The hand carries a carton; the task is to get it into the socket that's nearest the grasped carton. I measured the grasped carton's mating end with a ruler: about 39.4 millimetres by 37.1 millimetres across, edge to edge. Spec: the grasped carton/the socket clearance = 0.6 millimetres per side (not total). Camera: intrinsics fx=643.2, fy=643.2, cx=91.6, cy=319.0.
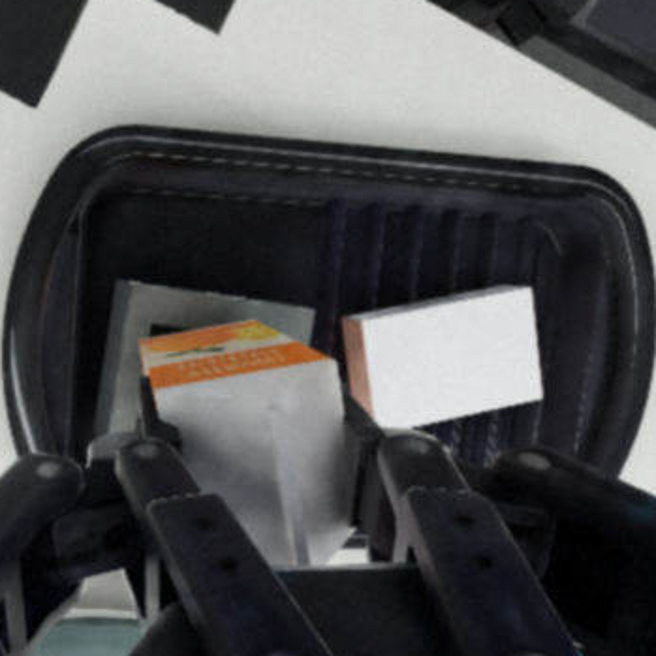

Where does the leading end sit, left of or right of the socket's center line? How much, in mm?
0 mm

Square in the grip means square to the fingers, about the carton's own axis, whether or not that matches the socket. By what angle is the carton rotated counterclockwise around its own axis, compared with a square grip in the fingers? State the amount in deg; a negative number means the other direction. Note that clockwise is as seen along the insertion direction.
9

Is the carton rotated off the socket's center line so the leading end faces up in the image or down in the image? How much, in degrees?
0°

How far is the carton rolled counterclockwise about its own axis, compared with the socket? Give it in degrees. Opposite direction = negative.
19

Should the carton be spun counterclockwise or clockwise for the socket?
Clockwise

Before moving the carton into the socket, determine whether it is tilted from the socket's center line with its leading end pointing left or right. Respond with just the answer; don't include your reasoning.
right

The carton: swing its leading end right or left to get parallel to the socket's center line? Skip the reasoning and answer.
left

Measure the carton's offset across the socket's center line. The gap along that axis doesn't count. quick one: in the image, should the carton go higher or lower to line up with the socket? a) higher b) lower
b

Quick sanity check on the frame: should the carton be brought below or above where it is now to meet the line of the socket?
Below

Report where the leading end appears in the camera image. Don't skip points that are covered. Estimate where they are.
(205, 383)

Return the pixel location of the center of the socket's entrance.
(199, 385)

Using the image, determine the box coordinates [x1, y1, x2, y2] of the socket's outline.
[134, 323, 263, 444]

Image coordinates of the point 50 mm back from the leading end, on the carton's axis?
(233, 423)

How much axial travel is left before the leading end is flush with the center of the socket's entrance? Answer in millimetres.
8 mm

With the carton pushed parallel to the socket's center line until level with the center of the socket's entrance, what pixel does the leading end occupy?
(198, 378)

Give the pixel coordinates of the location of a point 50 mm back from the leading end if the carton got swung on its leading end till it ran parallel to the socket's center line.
(260, 421)
